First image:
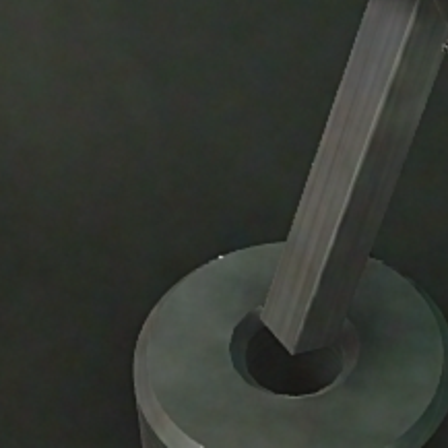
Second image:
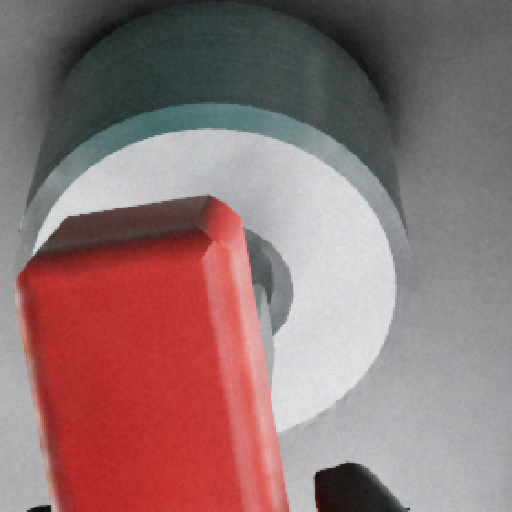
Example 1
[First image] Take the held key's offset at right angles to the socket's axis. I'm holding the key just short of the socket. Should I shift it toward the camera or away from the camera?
I should shift it away from the camera.
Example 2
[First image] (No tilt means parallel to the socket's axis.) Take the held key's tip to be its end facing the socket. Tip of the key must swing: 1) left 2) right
2
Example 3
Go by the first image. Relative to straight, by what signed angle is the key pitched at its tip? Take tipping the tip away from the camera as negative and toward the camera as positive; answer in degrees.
+10°
